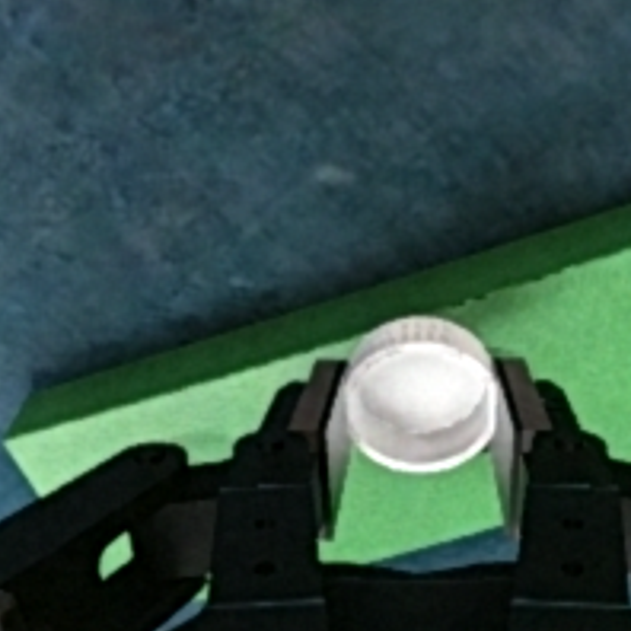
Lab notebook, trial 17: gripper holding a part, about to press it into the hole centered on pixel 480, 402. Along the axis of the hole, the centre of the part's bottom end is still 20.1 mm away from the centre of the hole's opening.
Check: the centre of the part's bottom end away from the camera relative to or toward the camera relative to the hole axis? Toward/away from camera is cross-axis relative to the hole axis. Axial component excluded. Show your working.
Leading end at (420, 375), hole at (480, 402)
Gap along the axis ≈ 20.1 mm
Pushed straight in, it lands at (412, 330)
Its miss has a component of 86.0 px toward the camera
Scale that way ≈ 3.37 px/mm
Offset = 86.0 / 3.37 = 25.5 mm
Answer: Toward
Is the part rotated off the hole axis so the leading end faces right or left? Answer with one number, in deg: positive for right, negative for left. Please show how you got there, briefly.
Leading end at (420, 375)
10 mm back along its center line: (420, 402)
If it were straight, that would be at (425, 401)
The difference has a component of 4.9 px left
At about 4.85 px/mm, that's 4.9 / 4.85 = 1.0 mm
Its back end leans asin(1.0 / 10) = 6° that way, so its leading end points right
Answer: 6
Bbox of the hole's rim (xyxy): [416, 347, 542, 453]
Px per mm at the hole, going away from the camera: 3.1
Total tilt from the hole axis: 6°
